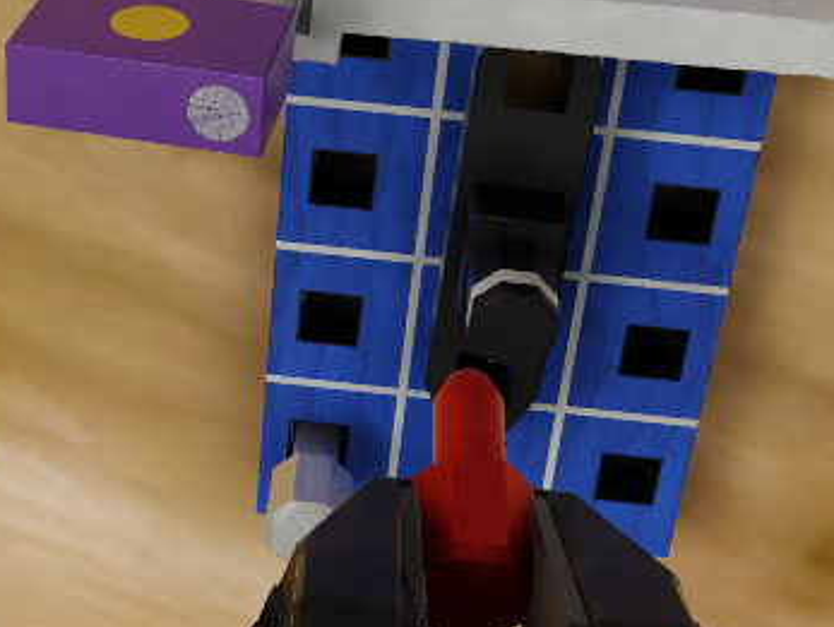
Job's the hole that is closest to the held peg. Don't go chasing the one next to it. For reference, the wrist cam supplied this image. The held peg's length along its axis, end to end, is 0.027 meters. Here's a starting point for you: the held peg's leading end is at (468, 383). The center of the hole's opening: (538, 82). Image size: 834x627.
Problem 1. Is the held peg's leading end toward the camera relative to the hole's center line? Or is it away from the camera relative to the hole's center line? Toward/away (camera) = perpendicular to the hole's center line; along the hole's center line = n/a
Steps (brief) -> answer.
Leading end at (468, 383), hole at (538, 82)
Gap along the axis ≈ 53.9 mm
Pushed straight in, it lands at (469, 113)
Its miss has a component of 29.0 px away from the camera
Scale that way ≈ 7.45 px/mm
Offset = 29.0 / 7.45 = 3.9 mm
Answer: away

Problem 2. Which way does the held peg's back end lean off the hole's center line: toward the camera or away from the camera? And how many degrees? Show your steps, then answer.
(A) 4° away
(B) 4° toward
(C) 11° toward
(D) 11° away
If it were straight, the held peg would be seen about 36° from end-on
It's seen about 40° from end-on
Its back end leans 40 - 36 = 4° away from the camera, so its leading end points toward the camera
Answer: A
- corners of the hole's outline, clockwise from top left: (511, 49), (576, 57), (565, 114), (501, 106)
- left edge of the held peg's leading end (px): (440, 384)
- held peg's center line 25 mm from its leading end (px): (470, 582)
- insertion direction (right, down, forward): [0.08, -0.49, 0.87]
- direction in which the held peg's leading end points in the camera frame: [0.06, -0.54, 0.84]
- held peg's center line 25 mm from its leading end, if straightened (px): (467, 567)
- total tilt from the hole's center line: 4°
